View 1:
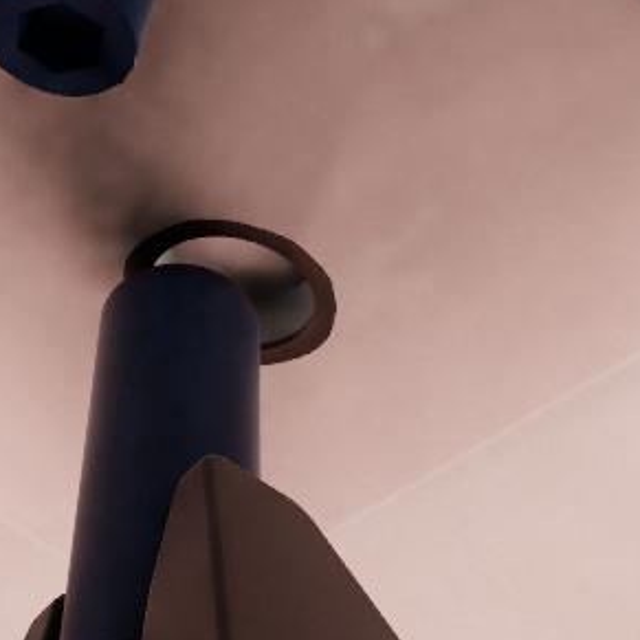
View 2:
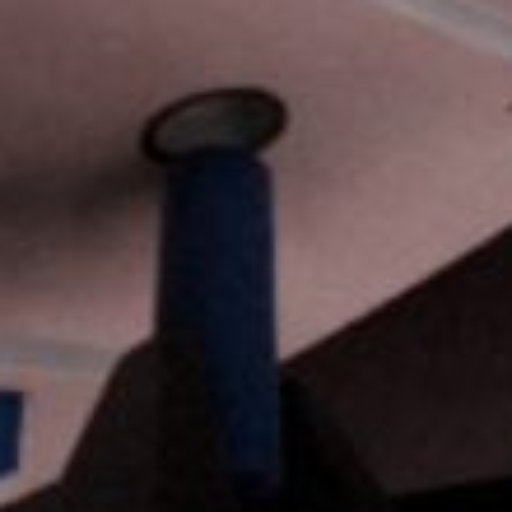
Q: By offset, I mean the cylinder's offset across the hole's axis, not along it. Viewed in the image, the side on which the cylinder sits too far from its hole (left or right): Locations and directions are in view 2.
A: Left

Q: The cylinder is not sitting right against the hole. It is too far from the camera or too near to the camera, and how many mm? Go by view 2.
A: Too far from the camera, by 4 mm.

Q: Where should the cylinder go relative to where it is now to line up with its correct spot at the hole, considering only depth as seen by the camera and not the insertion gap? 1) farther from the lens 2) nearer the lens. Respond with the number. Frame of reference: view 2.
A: 2

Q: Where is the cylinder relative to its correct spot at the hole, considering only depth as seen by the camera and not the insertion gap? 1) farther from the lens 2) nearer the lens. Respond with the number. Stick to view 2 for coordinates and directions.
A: 1

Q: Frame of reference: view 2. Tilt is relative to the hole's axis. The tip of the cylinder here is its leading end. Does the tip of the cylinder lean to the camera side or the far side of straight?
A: It leans to the far side, by 11°.

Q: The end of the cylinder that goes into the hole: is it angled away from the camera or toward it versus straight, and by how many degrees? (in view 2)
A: Away from the camera, 11°

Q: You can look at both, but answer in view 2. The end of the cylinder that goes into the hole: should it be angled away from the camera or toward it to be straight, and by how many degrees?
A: Toward the camera, 11°

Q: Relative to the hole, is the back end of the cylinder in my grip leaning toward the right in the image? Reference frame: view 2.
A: No

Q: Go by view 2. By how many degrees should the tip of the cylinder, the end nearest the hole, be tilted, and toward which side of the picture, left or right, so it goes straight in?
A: 11° to the left
